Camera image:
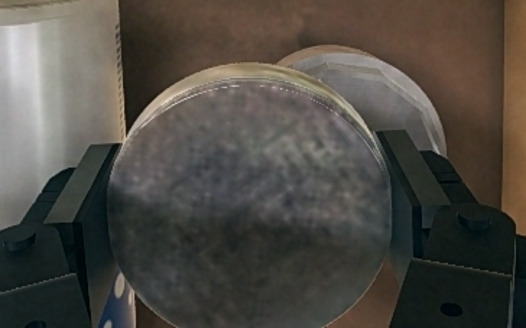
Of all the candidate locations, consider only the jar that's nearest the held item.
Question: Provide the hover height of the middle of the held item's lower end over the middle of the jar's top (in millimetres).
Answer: 22 mm
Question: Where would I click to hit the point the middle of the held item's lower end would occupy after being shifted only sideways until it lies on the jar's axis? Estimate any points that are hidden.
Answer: [355, 208]
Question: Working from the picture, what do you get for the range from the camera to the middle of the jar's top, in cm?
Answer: 17.1 cm
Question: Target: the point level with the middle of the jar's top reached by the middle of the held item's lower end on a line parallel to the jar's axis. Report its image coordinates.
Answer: [250, 154]
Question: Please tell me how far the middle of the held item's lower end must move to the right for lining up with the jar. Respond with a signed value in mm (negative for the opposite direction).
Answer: 22
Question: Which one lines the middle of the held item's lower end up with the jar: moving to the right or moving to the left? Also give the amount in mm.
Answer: right, 22 mm
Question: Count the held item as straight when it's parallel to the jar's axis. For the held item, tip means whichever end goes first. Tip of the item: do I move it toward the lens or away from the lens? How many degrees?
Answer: Away from the lens, 4°
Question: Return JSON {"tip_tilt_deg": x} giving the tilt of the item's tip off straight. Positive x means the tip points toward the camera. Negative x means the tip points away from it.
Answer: {"tip_tilt_deg": 4}
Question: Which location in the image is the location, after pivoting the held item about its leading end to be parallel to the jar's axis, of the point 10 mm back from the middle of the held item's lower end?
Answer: [248, 210]
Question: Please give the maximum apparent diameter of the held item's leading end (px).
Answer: 268 px
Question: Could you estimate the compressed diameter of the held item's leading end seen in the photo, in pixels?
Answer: 250 px
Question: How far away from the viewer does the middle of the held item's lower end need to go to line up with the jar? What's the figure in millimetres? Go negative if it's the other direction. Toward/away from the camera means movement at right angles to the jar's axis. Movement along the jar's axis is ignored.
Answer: 7
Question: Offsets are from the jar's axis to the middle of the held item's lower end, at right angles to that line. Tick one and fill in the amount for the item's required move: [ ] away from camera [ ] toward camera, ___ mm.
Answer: Away from camera, 7 mm
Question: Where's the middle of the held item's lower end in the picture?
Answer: [249, 190]
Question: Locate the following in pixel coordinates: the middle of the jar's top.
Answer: [343, 170]
